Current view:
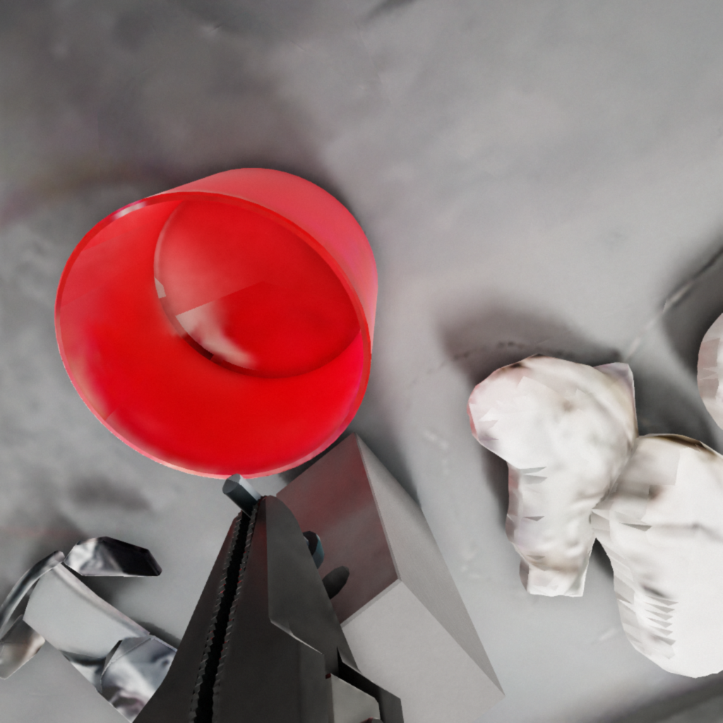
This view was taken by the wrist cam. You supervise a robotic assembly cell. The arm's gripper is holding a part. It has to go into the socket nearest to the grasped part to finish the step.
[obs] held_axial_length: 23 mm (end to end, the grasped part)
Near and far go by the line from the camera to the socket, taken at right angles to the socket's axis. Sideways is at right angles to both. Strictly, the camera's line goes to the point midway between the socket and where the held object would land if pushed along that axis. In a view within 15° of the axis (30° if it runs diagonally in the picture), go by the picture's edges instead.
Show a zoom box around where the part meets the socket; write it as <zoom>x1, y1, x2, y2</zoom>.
<zoom>150, 440, 360, 650</zoom>
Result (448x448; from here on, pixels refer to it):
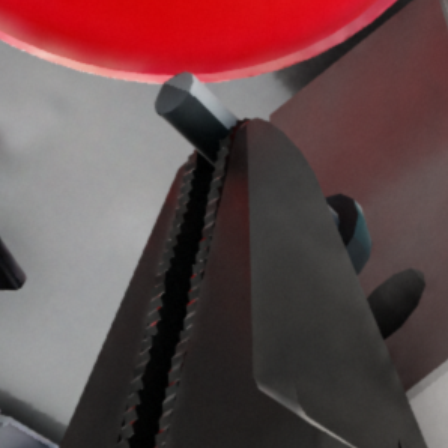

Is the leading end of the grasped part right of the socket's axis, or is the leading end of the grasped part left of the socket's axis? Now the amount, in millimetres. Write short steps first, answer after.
Leading end at (350, 260), socket at (387, 307)
Gap along the axis ≈ 5.2 mm
Pushed straight in, it lands at (391, 304)
Its miss has a component of 5.5 px right
Scale that way ≈ 12.75 px/mm
Offset = 5.5 / 12.75 = 0.4 mm
Answer: Right, 0.4 mm

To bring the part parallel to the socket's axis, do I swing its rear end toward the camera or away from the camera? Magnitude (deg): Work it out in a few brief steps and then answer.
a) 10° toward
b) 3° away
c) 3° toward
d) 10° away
If it were straight, the part would be seen about 67° from end-on
It's seen about 57° from end-on
Its rear end leans 67 - 57 = 10° toward the camera, so its leading end points away from the camera
Answer: d
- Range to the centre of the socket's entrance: 12.6 cm
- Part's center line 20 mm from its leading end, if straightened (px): (184, 83)
